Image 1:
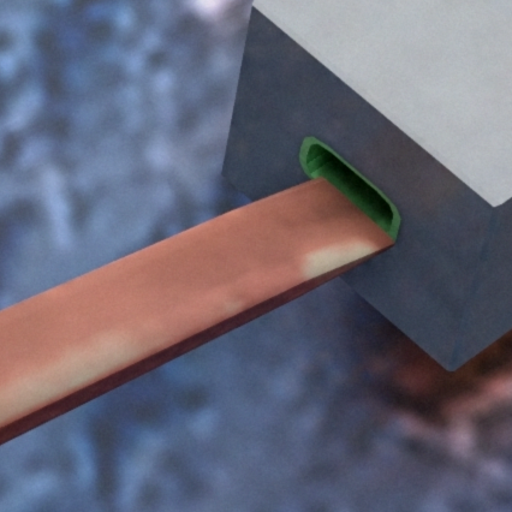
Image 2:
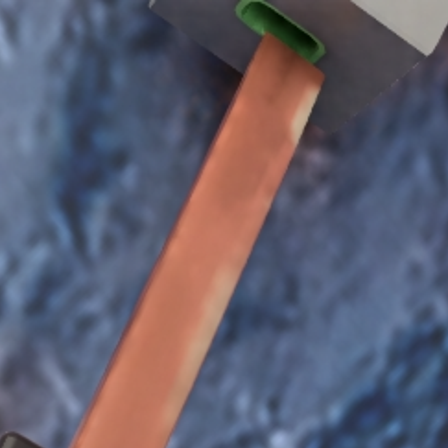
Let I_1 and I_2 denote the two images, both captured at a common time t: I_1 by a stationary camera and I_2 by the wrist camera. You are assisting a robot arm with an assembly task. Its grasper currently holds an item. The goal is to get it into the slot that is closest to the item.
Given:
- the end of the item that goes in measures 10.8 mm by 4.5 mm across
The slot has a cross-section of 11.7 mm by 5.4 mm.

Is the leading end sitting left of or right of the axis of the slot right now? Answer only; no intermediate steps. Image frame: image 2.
Right

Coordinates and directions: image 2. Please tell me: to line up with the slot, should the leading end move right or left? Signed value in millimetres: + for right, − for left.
-3

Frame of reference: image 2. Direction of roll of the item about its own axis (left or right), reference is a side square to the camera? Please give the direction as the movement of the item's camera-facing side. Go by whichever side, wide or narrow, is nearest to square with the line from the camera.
Right

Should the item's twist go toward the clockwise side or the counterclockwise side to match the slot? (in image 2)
counterclockwise

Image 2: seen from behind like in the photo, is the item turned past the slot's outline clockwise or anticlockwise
clockwise

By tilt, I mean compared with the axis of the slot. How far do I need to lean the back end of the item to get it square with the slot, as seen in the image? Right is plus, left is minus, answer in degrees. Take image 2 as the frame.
-2°

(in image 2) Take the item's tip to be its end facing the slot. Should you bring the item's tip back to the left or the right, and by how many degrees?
The right, 2°

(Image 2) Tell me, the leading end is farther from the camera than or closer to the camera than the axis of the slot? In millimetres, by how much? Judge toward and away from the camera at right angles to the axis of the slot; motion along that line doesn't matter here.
Closer, 1 mm

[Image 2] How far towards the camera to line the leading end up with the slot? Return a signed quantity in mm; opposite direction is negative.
-1

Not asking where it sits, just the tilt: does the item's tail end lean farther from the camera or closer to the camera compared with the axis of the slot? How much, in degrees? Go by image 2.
Closer, 14 deg

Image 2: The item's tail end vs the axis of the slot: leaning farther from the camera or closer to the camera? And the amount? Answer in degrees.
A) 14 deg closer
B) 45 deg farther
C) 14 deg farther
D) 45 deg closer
A
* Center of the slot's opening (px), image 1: [349, 188]
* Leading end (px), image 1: [357, 210]
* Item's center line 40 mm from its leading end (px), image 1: [68, 343]
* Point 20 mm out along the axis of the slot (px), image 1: [202, 287]
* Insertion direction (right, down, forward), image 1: [0.69, -0.48, 0.54]
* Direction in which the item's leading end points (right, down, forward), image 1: [0.63, -0.31, 0.71]
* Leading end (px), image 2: [295, 54]
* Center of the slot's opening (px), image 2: [279, 30]
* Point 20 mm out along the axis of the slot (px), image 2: [210, 160]
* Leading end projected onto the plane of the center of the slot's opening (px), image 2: [303, 39]
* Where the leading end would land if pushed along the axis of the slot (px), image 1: [374, 199]

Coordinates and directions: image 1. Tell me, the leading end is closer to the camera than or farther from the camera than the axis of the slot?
Closer

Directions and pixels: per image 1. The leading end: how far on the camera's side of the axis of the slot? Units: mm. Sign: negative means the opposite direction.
3

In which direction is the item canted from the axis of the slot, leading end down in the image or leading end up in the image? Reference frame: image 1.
Down
